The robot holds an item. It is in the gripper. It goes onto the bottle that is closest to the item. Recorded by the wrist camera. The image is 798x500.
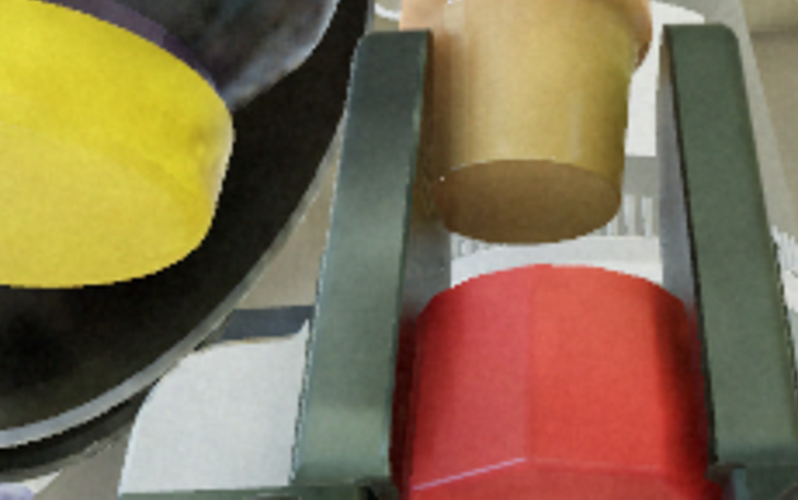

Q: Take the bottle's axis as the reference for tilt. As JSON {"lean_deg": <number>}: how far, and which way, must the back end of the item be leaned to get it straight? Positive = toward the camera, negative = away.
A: {"lean_deg": -8}
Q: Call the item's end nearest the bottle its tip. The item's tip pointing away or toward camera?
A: away
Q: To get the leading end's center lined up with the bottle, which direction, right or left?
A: Left
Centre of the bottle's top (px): [522, 206]
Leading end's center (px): [554, 336]
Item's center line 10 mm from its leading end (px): [555, 462]
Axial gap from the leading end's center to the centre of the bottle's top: 11.6 mm
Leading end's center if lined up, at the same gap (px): [519, 335]
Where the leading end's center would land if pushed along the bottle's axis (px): [554, 207]
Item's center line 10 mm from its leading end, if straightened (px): [554, 468]
